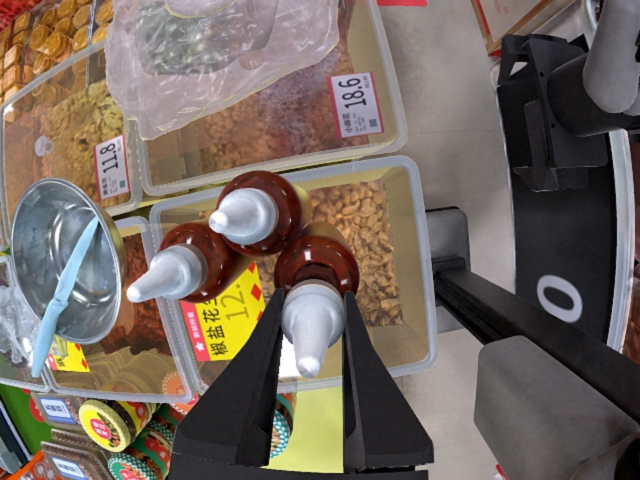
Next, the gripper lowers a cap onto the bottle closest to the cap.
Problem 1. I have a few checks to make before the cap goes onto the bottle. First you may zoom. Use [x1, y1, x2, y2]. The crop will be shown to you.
[220, 230, 400, 410]
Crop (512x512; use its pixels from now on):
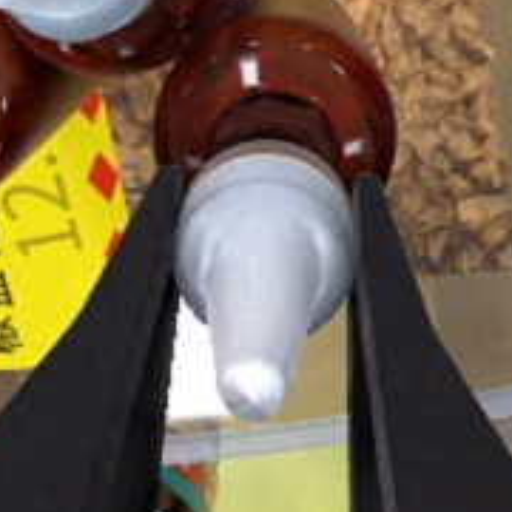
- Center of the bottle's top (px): (268, 184)
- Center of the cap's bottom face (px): (267, 219)
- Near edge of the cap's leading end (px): (278, 139)
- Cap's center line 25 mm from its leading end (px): (262, 278)
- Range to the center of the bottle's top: 15.4 cm
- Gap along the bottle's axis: 3 mm
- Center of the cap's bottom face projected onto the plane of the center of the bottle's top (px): (267, 213)
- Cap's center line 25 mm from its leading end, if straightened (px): (259, 276)
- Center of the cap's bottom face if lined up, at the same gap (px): (267, 189)
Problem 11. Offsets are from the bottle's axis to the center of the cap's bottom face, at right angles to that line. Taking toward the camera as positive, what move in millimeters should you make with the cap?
5 mm
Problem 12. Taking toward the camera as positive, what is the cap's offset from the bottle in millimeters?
-5 mm
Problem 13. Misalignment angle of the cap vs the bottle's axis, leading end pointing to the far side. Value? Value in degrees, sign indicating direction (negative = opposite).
-1
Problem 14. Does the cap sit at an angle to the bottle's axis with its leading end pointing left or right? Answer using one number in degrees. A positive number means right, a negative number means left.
-1
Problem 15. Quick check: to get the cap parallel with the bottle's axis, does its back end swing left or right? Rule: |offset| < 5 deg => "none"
none
